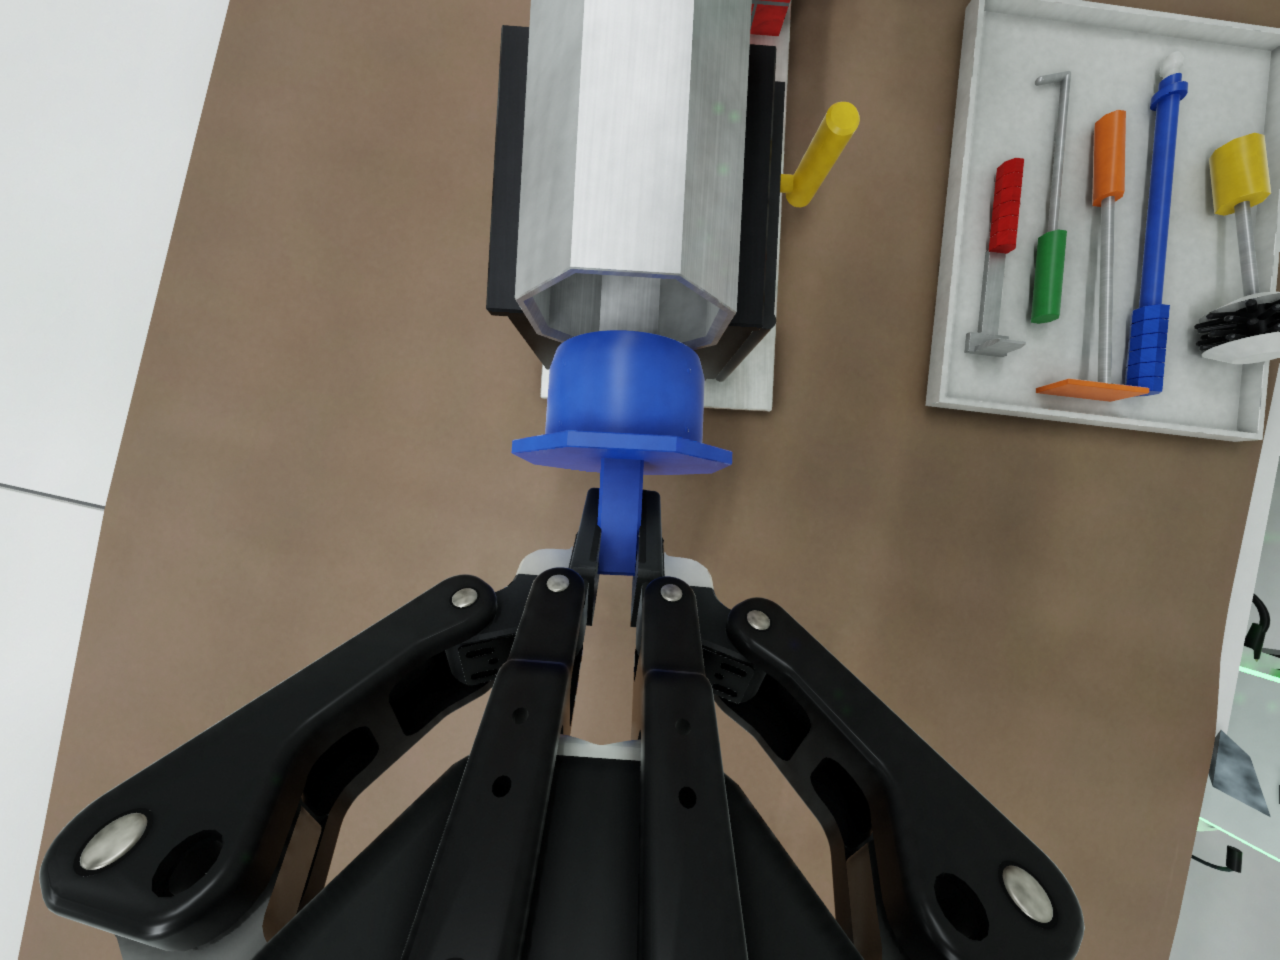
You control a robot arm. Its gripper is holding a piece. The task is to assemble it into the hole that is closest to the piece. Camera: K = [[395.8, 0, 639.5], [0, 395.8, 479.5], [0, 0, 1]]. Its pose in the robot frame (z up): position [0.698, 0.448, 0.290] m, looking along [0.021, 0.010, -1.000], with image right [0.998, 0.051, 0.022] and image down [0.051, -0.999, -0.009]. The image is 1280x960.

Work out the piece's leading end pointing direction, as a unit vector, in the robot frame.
[0.00, 1.00, -0.07]
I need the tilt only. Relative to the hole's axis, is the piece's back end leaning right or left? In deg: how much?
0°
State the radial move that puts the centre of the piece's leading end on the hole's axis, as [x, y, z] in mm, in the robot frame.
[-0.8, 0.0, 11.3]
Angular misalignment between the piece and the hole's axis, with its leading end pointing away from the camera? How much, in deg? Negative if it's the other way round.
+4
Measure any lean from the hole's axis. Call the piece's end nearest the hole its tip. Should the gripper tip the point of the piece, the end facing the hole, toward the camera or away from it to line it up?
Toward the camera
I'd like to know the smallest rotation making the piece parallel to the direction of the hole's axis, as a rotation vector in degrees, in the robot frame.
[4, 0, 0]
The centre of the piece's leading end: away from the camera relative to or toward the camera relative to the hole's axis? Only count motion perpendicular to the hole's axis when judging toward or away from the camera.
away
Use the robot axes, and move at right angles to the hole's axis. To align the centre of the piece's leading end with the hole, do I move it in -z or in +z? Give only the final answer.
+z
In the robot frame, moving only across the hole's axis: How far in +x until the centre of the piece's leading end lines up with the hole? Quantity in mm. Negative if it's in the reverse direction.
-1
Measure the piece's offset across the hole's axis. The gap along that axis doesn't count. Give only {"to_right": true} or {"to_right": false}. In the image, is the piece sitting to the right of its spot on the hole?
{"to_right": true}
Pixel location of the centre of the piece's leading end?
(628, 362)
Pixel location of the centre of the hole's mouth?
(626, 324)
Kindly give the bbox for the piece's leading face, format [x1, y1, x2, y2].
[554, 329, 700, 385]
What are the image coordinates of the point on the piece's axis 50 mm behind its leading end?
(620, 519)
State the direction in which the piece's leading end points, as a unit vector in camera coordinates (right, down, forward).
[0.05, -1.00, 0.08]
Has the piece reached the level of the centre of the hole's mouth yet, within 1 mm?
no
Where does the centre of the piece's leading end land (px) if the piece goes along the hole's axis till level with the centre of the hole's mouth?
(629, 338)
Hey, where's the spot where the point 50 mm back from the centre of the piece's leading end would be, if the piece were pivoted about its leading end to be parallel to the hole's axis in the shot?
(620, 518)
